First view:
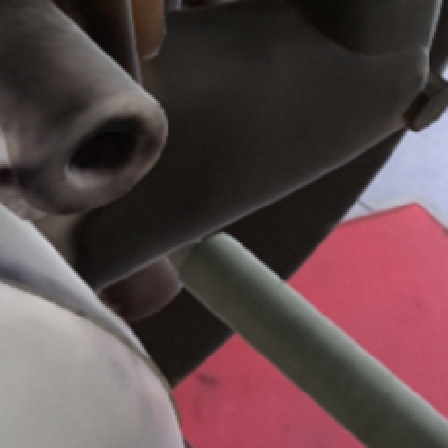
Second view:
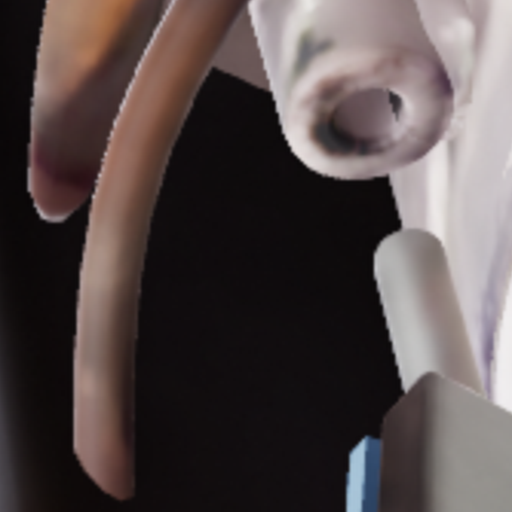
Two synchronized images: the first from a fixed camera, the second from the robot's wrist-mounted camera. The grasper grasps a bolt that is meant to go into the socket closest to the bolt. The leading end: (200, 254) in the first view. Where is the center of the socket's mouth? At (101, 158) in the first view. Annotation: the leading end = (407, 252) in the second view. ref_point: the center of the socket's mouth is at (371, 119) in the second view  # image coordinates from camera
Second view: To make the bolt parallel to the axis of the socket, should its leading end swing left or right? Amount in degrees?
Left, 1.0°

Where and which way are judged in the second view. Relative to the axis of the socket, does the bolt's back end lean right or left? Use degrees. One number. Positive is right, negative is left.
-1.0

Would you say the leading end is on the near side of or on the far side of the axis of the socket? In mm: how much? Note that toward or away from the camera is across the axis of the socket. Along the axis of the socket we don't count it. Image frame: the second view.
Far side, 0.1 mm

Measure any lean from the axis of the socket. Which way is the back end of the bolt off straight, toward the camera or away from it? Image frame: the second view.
Toward the camera, by 7.5°.

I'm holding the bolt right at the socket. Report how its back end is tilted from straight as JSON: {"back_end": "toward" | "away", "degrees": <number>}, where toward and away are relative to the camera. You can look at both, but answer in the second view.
{"back_end": "toward", "degrees": 7.5}

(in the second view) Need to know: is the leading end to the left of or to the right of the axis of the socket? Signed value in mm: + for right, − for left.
-0.3

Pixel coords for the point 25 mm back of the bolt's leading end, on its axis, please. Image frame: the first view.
(400, 427)

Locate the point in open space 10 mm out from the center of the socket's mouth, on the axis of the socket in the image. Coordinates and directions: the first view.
(161, 218)

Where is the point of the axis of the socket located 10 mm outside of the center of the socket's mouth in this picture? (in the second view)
(395, 200)

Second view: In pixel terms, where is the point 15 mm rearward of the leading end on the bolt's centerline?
(439, 372)

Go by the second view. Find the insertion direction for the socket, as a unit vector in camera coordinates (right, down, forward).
[-0.18, -0.78, 0.59]

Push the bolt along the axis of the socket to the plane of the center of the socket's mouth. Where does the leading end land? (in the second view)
(368, 120)

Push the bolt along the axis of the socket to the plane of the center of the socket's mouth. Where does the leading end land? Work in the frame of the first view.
(103, 156)
